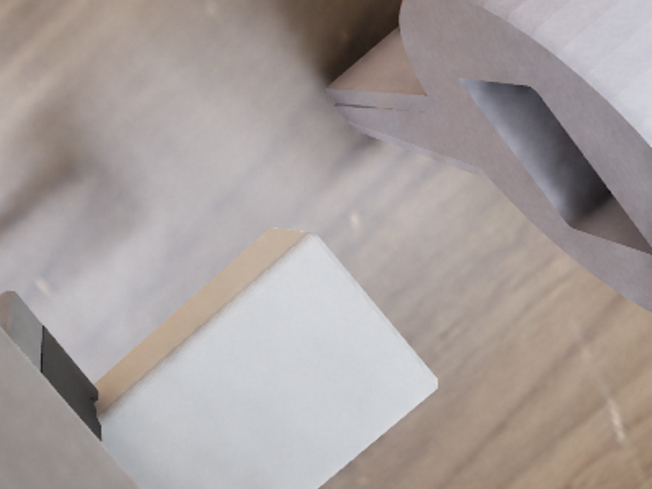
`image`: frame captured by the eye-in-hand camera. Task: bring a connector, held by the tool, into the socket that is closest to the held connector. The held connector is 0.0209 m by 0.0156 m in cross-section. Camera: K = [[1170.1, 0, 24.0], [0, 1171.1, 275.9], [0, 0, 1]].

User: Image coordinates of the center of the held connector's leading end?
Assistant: (354, 299)
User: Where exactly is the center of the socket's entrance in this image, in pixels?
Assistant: (553, 163)
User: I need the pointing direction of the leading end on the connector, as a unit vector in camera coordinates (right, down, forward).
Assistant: [0.75, -0.66, -0.02]
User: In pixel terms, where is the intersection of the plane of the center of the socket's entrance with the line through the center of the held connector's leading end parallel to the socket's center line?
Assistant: (543, 143)
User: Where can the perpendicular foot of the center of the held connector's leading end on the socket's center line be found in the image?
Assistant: (367, 316)
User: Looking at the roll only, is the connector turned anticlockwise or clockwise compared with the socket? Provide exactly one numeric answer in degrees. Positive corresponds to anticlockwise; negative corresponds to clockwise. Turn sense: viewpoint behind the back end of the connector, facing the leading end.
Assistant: 7
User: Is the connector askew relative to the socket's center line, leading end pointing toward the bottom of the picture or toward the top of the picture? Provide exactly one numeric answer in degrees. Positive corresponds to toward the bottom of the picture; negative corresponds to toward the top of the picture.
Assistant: -1
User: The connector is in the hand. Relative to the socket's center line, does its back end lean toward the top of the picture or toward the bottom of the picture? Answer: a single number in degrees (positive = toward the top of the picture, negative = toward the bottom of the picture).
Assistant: -1
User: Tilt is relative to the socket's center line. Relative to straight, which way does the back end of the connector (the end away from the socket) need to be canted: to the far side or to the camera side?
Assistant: Far side
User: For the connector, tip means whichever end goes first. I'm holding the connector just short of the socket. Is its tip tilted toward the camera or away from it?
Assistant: Away from the camera.
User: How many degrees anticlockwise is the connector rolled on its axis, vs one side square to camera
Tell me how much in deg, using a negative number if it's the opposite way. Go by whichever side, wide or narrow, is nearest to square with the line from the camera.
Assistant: -17
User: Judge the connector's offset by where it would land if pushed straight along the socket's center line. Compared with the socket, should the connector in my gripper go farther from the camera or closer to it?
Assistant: It should go farther from the camera.
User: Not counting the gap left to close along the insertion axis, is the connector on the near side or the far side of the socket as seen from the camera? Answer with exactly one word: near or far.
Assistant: near
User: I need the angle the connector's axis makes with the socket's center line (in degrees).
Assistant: 4°
